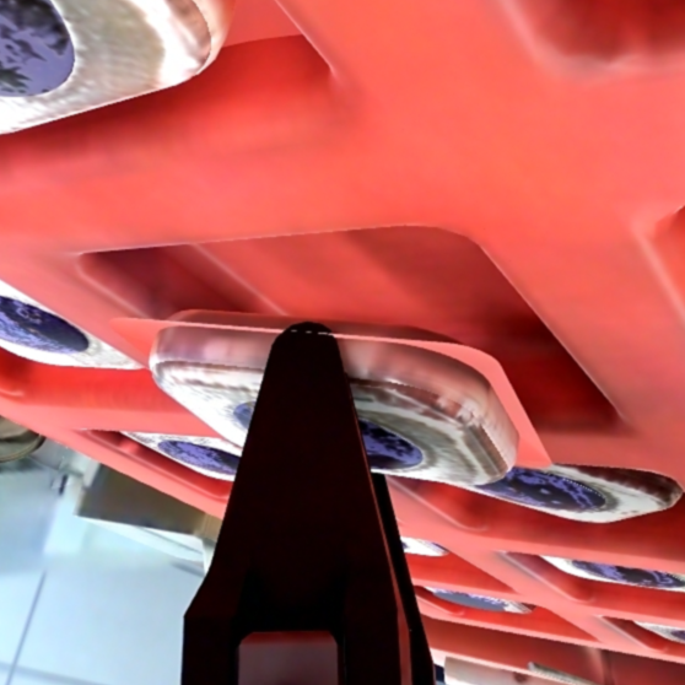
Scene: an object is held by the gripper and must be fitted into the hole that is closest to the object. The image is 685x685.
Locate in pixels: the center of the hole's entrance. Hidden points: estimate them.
[350, 347]
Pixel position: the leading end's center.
[342, 368]
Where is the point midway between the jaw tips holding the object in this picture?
[330, 382]
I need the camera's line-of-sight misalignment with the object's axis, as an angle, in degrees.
71°
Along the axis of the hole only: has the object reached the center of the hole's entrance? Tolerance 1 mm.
Yes
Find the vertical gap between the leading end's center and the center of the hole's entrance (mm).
1 mm
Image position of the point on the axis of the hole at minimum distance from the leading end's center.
[348, 353]
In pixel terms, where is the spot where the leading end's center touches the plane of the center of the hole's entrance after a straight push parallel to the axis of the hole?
[344, 362]
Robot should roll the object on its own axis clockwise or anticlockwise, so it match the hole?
anticlockwise
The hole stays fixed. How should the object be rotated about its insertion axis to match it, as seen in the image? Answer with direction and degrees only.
counterclockwise 11 degrees
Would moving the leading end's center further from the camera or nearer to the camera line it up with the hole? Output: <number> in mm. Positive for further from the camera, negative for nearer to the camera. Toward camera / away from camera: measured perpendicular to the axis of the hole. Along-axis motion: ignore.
-7
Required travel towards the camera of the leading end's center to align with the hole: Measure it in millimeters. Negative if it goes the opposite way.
7
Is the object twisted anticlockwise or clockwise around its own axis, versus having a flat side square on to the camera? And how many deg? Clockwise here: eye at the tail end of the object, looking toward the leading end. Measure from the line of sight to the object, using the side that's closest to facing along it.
Anticlockwise, 24°
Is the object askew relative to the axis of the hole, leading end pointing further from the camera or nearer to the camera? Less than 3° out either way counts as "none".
none
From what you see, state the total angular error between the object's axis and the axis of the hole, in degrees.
1°
